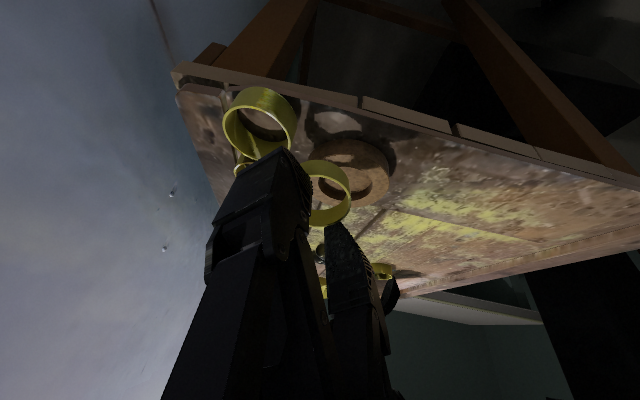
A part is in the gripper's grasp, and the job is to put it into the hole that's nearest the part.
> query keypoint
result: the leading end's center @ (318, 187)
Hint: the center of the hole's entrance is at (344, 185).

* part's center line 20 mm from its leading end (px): (316, 203)
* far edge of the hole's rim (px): (341, 200)
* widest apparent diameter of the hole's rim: 54 px
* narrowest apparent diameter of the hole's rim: 34 px
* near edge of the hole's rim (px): (348, 167)
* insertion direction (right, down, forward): [0.13, -0.83, 0.54]
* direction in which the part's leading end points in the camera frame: [0.05, -0.64, 0.77]
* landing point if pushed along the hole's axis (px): (321, 167)
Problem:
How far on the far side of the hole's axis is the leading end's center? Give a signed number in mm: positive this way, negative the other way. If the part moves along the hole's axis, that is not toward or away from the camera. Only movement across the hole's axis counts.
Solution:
-22
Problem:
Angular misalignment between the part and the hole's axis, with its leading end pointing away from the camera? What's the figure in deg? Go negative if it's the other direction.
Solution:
+17
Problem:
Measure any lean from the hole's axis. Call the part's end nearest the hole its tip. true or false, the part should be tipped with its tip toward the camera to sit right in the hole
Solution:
true
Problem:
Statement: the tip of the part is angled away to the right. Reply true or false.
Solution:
false
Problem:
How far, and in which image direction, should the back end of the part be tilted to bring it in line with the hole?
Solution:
4° to the left
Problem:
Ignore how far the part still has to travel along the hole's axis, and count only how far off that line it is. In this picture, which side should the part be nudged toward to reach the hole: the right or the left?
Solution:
It should be nudged toward the right.
